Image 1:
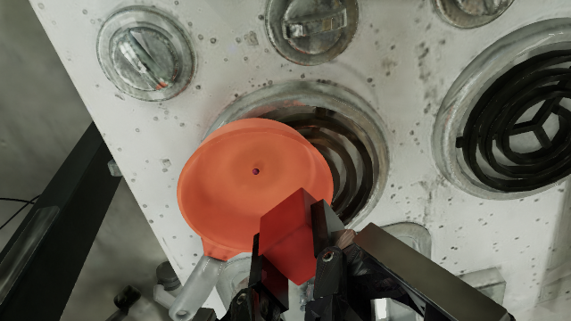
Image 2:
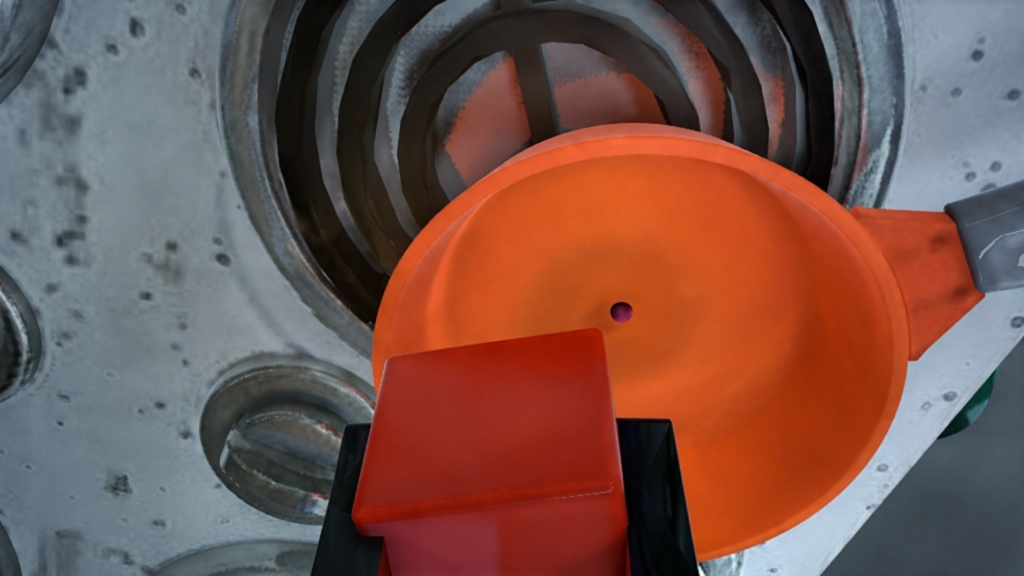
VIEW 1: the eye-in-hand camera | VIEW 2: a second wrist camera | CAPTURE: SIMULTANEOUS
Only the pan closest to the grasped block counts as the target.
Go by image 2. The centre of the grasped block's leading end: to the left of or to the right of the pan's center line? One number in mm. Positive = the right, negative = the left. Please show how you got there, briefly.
Leading end at (511, 417), pan at (632, 386)
Gap along the axis ≈ 22.6 mm
Pushed straight in, it lands at (522, 332)
Its miss has a component of 111.3 px to the left
Scale that way ≈ 5.88 px/mm
Offset = 111.3 / 5.88 = 18.9 mm
So: -18.9

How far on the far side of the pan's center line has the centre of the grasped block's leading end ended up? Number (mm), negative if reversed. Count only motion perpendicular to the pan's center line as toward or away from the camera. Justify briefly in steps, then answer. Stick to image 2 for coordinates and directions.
Image 2: leading end at (511, 417), pan at (632, 386)
Image 1: leading end at (298, 217), pan at (256, 196)
Let g be the gap along the axis, d the offset away from image 2's camera, and s the offset to the right in image 2
s ≈ -18.9 mm
In image 2 it looks 3.7 mm out along the axis: 0.6 g + 0.79 d + 0.08 s = 3.7
In image 1 it looks 12.9 mm out along the axis: 0.61 g - 0.67 d + 0.42 s = 12.9
Solving: g = 22.6 mm, d = -10.5 mm
So: -10.5

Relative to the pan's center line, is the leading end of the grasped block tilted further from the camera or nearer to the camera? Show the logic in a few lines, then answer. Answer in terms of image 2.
If it were straight, the grasped block would be seen about 39° from end-on
It's seen about 42° from end-on
Its tail end leans 42 - 39 = 3° further from the camera, so its leading end points nearer to the camera
So: nearer

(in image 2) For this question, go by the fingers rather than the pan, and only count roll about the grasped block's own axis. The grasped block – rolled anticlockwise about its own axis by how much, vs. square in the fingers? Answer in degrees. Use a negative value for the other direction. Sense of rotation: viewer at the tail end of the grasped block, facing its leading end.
8

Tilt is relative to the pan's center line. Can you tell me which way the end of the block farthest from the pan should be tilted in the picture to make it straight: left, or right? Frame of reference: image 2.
Left

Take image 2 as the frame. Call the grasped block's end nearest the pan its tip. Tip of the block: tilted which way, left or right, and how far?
4° to the left

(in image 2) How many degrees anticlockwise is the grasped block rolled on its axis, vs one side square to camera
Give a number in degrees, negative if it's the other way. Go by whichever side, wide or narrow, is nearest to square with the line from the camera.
12

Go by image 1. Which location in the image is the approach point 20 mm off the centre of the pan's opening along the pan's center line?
(258, 219)

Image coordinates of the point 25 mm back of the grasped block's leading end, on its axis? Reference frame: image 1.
(301, 251)

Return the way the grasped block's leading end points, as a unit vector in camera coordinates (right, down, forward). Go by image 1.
[-0.02, -0.52, 0.85]

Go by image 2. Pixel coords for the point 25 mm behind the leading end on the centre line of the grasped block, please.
(507, 559)

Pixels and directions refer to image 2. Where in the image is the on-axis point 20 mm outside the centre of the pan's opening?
(637, 465)

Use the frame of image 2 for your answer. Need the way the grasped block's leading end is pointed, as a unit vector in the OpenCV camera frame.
[0.02, -0.55, 0.83]

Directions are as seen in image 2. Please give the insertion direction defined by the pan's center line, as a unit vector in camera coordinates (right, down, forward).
[0.08, -0.50, 0.86]

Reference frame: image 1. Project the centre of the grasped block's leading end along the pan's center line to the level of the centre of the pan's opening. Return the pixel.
(293, 192)

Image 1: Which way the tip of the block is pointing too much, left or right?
It points too much to the right.

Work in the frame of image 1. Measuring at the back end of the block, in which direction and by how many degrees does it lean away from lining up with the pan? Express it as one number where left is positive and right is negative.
+5°
